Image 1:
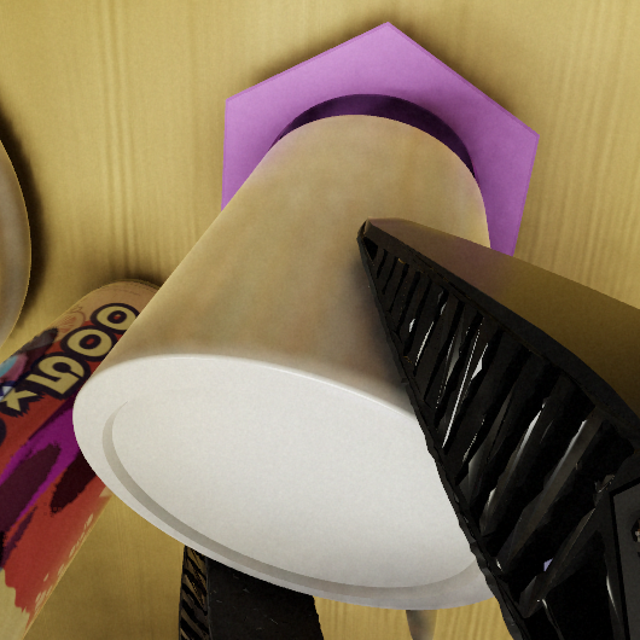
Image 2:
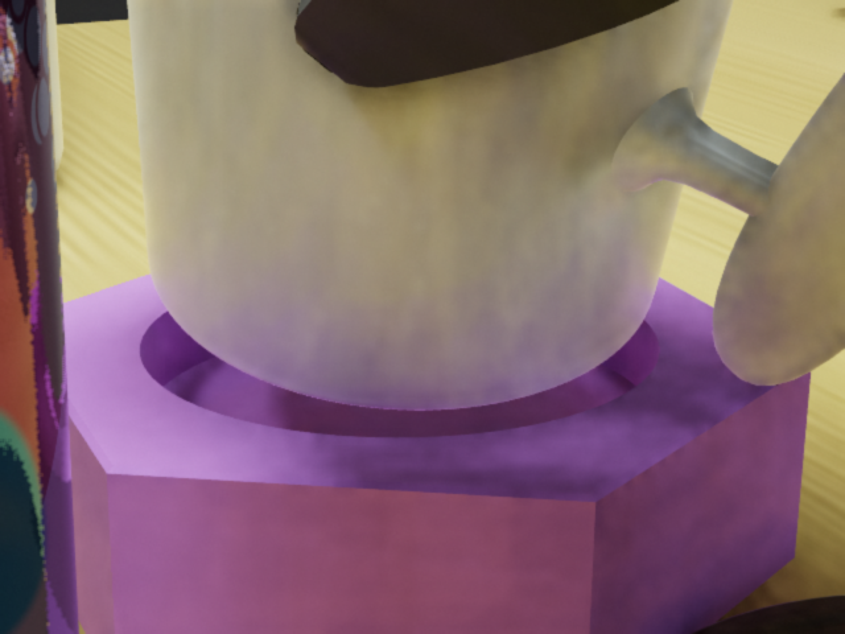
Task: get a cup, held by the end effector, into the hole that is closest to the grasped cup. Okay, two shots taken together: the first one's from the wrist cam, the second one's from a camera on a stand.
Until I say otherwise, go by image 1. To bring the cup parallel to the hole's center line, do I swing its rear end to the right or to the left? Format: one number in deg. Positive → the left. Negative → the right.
-1.3
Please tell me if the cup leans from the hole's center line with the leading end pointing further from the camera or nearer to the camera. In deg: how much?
18.6° nearer
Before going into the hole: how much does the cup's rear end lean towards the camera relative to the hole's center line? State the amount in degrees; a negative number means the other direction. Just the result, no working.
-18.6
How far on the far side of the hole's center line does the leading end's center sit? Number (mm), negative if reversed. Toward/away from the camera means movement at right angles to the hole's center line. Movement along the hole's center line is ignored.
0
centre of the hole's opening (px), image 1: (365, 202)
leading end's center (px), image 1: (363, 214)
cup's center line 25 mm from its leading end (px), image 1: (350, 264)
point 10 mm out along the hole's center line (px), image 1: (363, 211)
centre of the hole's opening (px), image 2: (401, 338)
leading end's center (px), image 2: (402, 257)
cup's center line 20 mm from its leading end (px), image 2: (414, 147)
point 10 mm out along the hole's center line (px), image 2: (401, 277)
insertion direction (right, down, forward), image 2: [-0.01, 0.94, 0.33]
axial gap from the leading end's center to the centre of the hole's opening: 13 mm
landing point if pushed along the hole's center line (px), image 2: (402, 338)
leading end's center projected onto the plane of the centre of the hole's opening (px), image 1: (365, 202)
